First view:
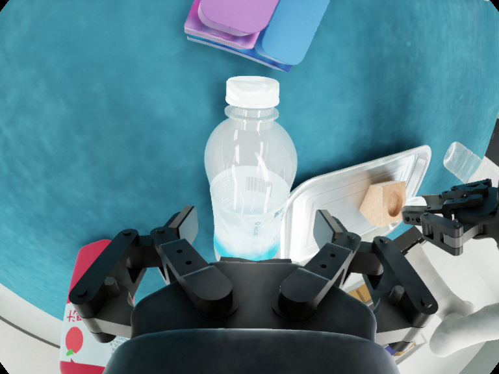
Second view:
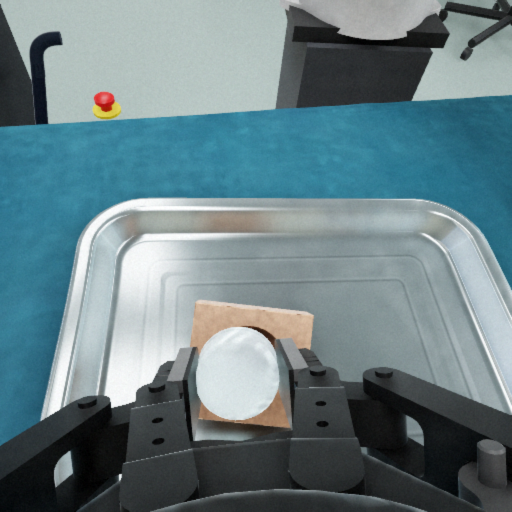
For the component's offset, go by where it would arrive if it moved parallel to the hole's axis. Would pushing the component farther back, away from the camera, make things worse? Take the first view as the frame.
Yes
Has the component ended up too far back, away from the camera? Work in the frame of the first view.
Yes
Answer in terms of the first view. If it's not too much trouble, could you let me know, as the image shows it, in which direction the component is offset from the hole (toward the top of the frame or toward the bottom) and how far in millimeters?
Toward the bottom of the frame, 3.6 mm
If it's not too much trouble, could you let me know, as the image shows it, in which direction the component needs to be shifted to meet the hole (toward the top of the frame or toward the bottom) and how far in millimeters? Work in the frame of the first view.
Toward the top of the frame, 3.6 mm
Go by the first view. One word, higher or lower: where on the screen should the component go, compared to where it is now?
higher
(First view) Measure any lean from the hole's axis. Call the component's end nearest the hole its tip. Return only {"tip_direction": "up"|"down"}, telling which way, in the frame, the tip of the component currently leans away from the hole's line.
{"tip_direction": "down"}
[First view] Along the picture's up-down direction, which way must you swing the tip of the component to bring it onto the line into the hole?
Upward
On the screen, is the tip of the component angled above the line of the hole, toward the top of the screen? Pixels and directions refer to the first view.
No
